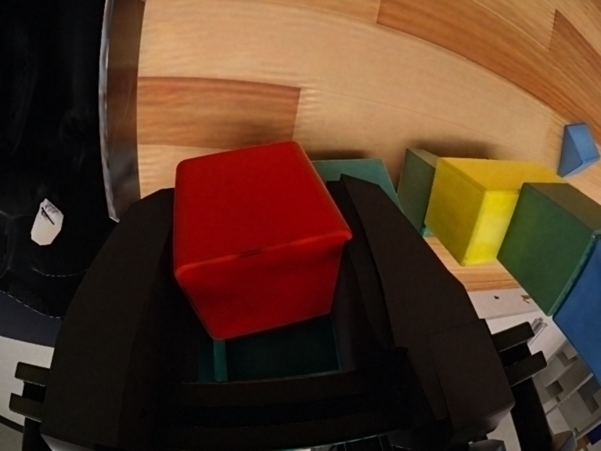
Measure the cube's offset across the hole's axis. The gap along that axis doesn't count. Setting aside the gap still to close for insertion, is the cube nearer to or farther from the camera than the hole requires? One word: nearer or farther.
farther
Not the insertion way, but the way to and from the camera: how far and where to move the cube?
8 mm closer to the camera
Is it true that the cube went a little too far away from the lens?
Yes
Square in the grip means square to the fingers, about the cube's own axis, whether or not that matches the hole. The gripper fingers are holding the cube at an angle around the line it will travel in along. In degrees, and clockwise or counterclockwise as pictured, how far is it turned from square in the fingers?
10 degrees, counterclockwise
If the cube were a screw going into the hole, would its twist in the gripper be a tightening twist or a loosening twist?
It would be a loosening twist of 10 degrees.
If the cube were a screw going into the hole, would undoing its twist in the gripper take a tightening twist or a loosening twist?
It would take a tightening twist of 10 degrees.
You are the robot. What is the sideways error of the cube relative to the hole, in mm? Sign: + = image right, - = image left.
-3 mm
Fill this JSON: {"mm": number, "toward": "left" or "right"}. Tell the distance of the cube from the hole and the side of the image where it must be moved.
{"mm": 3, "toward": "right"}
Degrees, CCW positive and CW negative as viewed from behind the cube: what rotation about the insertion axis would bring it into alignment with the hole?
-9°
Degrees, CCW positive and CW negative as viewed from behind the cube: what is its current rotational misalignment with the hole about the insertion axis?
9°
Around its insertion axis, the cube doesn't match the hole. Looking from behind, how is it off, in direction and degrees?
Counter-clockwise by 9°
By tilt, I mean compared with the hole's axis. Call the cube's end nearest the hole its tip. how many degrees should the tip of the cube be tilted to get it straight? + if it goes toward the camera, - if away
-12°
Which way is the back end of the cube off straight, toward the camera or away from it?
Away from the camera, by 12°.
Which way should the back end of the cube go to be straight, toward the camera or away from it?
Toward the camera, by 12°.
